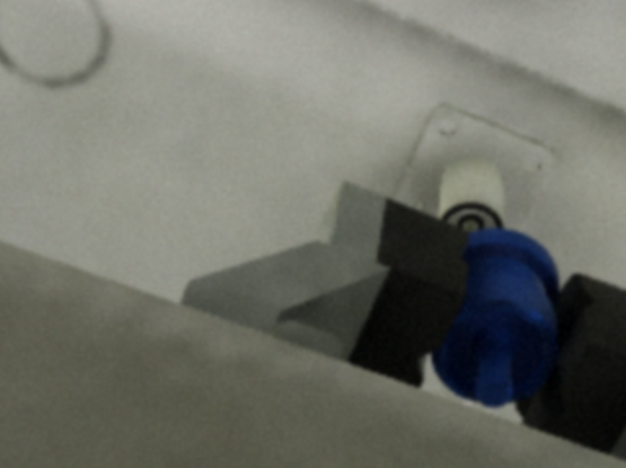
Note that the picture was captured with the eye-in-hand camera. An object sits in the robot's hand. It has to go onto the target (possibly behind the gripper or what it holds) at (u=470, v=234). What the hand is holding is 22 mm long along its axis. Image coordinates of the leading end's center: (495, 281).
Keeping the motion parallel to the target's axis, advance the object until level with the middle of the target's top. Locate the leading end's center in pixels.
(495, 218)
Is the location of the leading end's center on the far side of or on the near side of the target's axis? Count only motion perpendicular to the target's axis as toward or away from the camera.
Near side
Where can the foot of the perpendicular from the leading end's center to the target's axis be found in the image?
(468, 298)
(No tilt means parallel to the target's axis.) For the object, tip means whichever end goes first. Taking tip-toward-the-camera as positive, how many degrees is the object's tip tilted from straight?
2 degrees
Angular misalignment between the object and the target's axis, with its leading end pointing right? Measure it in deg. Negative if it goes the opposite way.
+1
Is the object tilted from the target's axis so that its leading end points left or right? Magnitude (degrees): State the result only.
1° right
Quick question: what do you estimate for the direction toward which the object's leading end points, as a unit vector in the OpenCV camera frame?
[-0.04, -0.51, 0.86]
